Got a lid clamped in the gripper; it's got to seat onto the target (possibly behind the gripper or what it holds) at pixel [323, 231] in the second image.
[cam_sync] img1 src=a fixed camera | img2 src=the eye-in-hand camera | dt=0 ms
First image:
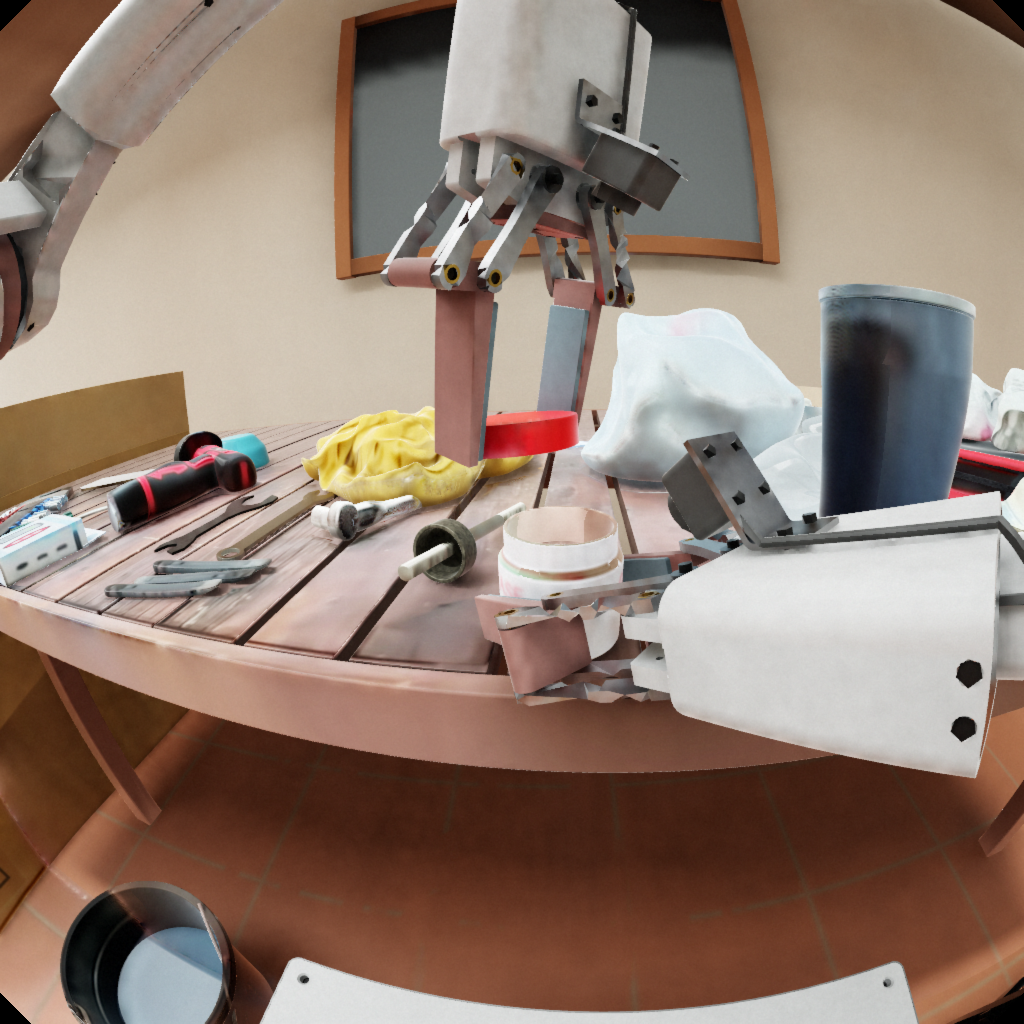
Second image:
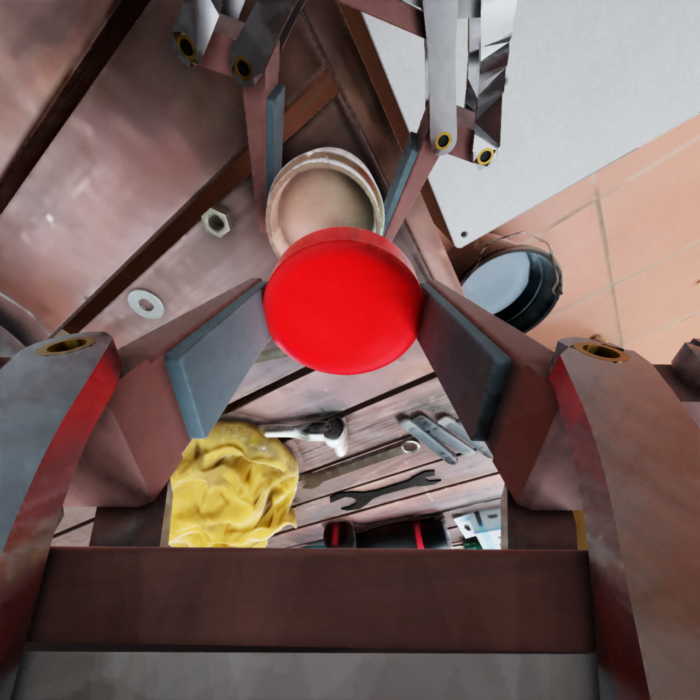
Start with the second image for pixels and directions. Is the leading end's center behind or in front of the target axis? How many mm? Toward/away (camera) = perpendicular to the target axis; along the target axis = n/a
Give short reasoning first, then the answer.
The second image: leading end at x=344, y=302, target at x=323, y=231
The first image: leading end at x=514, y=446, target at x=560, y=523
Let g be the gap along the axis, d the offset away from the second image's camera, and s the offset to the right in the second image
s ≈ 12.3 mm
In the second image it looks 21.5 mm out along the axis: 0.27 g + 0.95 d - 0.16 s = 21.5
In the first image it looks 33.0 mm out along the axis: 0.94 g + 0.25 d - 0.25 s = 33.0
Solving: g = 34.4 mm, d = 14.9 mm
So: behind, 14.9 mm

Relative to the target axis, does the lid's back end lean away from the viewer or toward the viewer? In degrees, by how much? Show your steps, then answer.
If it were straight, the lid would be seen about 28° from end-on
It's seen about 32° from end-on
Its back end leans 32 - 28 = 4° away from the viewer, so its leading end points toward the viewer
So: away, 4°
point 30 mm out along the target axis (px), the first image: x=559, y=457
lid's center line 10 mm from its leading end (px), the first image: x=511, y=423
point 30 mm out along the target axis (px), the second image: x=317, y=254
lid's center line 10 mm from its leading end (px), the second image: x=343, y=317
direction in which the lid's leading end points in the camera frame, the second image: [0.01, -0.67, 0.74]
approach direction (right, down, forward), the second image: [0.00, -0.62, 0.79]
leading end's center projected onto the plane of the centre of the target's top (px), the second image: x=345, y=267
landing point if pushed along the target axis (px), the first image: x=517, y=522
